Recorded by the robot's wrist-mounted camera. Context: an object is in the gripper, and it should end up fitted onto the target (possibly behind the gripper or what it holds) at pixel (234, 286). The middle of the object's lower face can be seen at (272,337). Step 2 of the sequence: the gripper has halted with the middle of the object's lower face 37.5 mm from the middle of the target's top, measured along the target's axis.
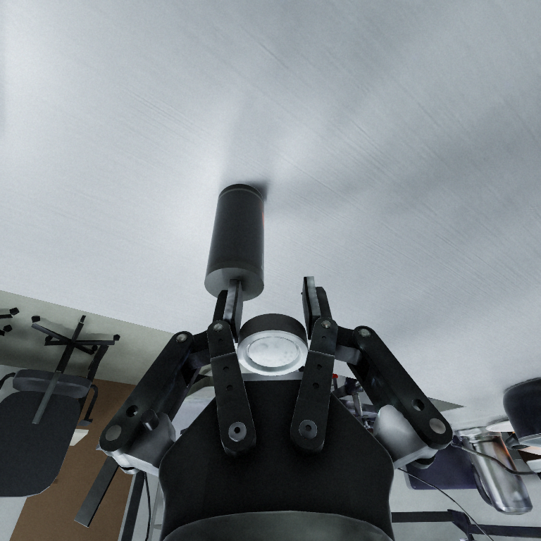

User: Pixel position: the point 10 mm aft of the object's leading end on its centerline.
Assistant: (272,351)

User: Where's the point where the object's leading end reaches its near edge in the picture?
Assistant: (275,313)

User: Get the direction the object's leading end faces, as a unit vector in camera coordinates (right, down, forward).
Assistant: [0.00, -0.60, 0.80]

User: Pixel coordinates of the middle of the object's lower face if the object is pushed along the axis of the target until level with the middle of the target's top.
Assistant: (271,285)

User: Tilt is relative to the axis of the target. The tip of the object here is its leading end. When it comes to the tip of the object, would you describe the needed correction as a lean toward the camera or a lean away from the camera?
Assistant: Toward

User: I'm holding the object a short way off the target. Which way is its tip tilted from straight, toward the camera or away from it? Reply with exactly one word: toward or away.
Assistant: away

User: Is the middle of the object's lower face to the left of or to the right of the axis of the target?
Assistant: right

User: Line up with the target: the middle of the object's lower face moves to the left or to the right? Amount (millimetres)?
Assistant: left, 25 mm
